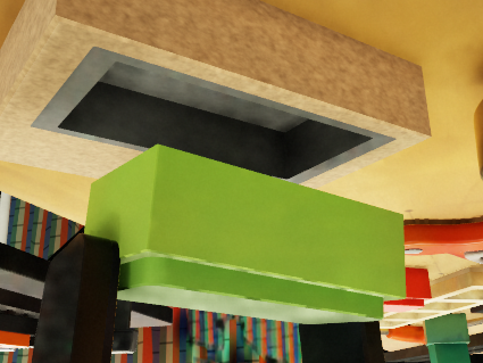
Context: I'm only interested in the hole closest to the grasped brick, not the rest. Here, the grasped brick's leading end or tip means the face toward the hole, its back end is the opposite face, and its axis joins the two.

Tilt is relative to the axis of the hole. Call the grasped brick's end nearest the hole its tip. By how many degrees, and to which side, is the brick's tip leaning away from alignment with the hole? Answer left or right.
4 degrees, right
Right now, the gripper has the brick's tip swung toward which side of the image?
Right
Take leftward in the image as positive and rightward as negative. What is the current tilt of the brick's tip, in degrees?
-4°
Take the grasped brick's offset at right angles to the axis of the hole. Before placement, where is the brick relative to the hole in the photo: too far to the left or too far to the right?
It's too far to the right.
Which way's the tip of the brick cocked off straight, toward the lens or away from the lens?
Toward
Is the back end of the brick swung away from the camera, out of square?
Yes
